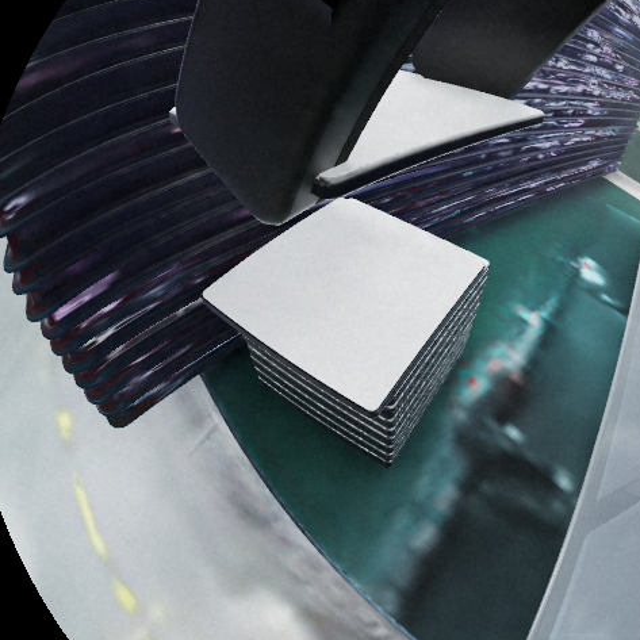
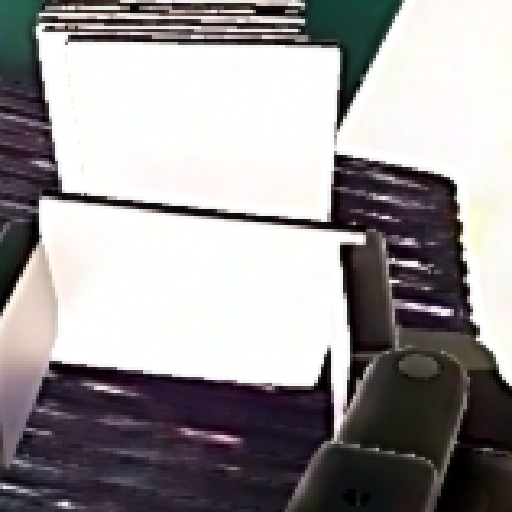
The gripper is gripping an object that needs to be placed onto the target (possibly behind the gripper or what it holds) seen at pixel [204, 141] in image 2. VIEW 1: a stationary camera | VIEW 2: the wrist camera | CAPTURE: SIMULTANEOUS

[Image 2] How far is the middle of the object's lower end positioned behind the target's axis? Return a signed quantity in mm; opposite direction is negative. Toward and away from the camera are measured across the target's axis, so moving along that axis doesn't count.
1.0
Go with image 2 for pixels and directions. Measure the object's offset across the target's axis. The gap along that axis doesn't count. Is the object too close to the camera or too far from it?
Too far
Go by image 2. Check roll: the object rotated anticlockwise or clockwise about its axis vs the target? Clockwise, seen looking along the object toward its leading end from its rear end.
Clockwise
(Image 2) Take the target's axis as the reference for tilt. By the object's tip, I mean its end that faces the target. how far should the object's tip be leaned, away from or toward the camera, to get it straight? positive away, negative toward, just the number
+4°
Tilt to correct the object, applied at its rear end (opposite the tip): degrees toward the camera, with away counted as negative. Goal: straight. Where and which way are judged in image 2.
4°
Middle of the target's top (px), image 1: x=348, y=275
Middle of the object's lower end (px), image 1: x=357, y=107
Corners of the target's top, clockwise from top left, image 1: x=196, y=294, x=340, y=195, x=488, y=263, x=375, y=417
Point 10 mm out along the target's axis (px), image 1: x=350, y=235
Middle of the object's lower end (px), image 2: x=191, y=294
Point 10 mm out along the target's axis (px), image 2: x=200, y=179
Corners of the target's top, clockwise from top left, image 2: x=61, y=39, x=343, y=46, x=330, y=228, x=88, y=220
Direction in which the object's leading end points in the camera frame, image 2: [0.03, -0.66, 0.75]
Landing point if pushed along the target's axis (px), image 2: x=206, y=145
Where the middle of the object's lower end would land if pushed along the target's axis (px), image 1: x=344, y=273
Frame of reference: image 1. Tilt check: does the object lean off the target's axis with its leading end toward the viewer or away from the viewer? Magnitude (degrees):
Toward, 2°
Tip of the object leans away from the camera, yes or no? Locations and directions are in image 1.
No
